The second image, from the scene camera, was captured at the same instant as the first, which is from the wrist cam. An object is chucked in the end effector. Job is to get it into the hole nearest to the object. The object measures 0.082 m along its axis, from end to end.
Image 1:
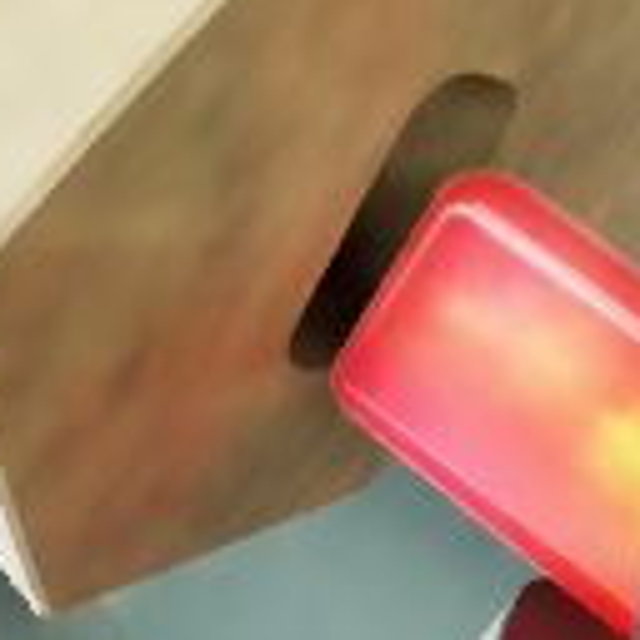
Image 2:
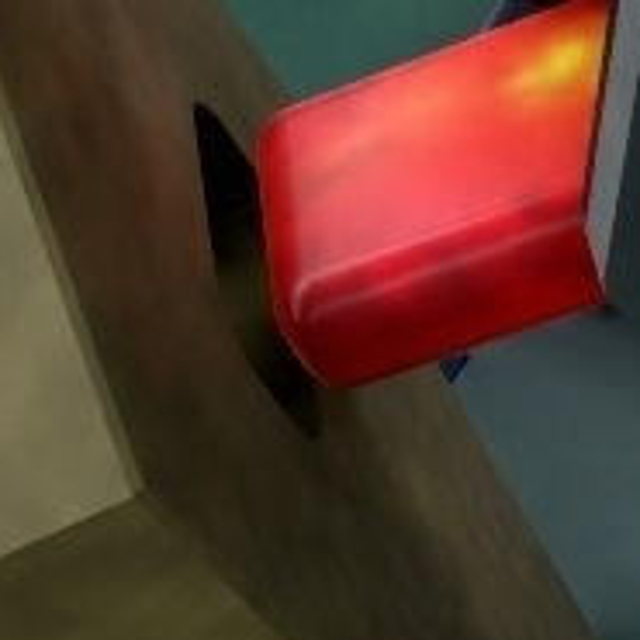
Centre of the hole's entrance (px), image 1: (400, 231)
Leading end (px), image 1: (395, 273)
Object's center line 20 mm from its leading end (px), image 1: (597, 432)
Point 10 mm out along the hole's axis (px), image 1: (491, 309)
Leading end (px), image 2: (273, 259)
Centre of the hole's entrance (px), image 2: (255, 264)
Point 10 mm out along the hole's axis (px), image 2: (368, 208)
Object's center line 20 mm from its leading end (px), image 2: (526, 167)
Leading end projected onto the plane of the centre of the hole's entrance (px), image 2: (248, 272)
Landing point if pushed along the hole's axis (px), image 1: (376, 255)
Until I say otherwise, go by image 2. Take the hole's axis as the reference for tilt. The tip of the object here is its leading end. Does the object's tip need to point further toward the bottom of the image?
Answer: Yes
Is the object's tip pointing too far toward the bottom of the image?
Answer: No
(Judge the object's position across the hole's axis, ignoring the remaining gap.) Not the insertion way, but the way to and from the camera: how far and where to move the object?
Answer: 2.8 mm farther from the camera
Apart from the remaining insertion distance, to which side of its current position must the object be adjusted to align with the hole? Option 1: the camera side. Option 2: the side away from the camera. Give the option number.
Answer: 2
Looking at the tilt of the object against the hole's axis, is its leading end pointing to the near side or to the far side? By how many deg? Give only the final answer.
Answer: Near side, 4°
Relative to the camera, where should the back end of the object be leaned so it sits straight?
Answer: Toward the camera
